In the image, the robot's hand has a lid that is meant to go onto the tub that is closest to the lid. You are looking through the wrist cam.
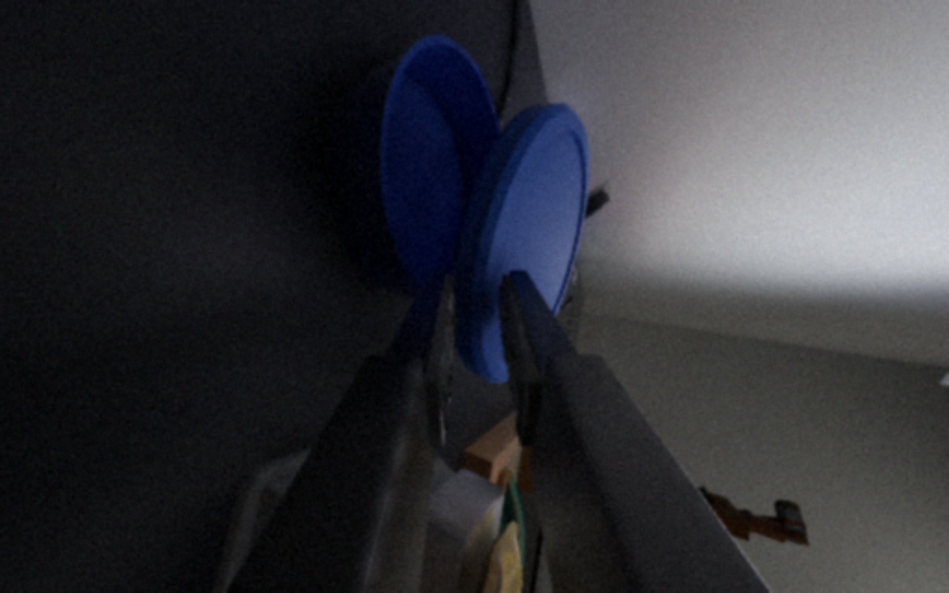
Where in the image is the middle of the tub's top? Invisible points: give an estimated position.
(465, 194)
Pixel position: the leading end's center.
(526, 253)
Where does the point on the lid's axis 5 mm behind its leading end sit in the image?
(538, 256)
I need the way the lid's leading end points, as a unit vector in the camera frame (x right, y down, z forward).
[-0.83, -0.27, 0.48]
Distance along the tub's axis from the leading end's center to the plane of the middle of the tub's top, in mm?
24.8 mm
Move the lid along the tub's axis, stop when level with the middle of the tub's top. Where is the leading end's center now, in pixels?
(469, 249)
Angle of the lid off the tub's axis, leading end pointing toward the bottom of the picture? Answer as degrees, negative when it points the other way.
-7
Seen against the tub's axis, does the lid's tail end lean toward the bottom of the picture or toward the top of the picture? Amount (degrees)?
down, 7 deg
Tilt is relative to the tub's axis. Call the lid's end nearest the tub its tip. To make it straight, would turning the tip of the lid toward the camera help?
Yes
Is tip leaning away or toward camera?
away
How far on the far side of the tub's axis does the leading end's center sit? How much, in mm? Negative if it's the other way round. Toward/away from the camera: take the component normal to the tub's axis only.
5.2
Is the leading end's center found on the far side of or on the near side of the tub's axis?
far side
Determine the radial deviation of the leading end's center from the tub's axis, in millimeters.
22.3 mm
